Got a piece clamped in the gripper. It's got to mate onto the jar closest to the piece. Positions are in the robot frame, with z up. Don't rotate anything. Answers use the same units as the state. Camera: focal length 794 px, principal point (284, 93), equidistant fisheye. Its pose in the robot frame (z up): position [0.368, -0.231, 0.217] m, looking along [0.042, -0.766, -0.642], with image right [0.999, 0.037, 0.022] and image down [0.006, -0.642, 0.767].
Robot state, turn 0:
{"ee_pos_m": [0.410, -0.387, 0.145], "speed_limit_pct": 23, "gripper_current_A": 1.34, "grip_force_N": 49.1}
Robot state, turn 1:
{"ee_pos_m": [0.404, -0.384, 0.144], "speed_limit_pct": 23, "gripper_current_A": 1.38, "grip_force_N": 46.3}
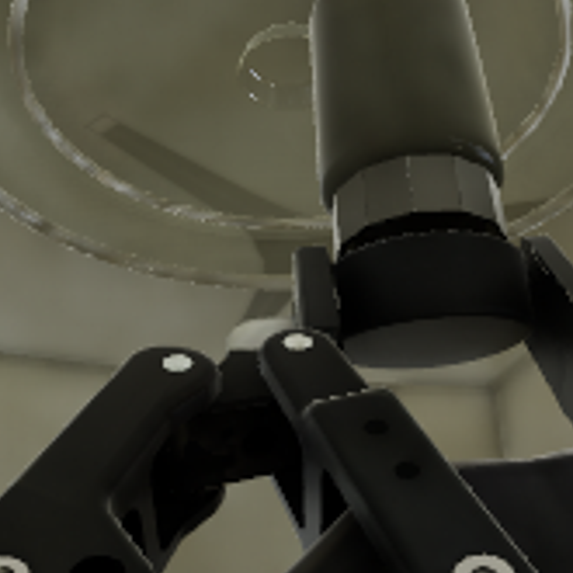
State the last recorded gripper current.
1.38 A

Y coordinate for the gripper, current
-0.384 m
